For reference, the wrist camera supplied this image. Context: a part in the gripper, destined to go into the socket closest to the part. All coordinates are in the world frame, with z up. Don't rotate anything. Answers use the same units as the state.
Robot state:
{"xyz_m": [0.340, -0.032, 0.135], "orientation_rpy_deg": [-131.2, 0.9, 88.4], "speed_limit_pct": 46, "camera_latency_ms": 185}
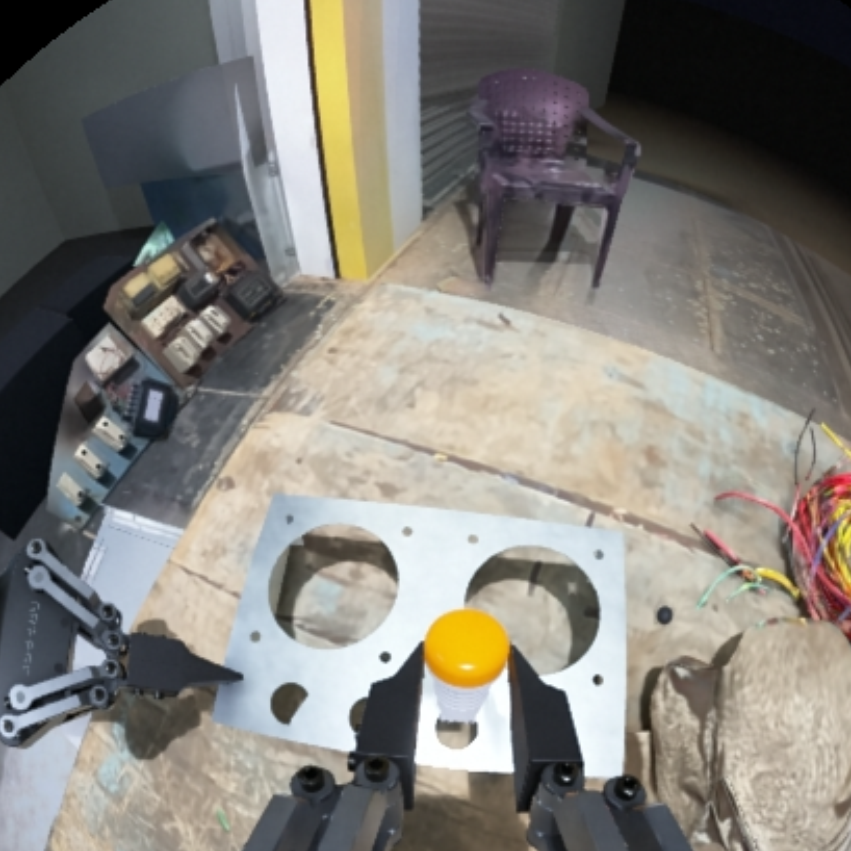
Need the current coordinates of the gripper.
[0.340, -0.032, 0.135]
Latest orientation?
[-131.2, 0.9, 88.4]
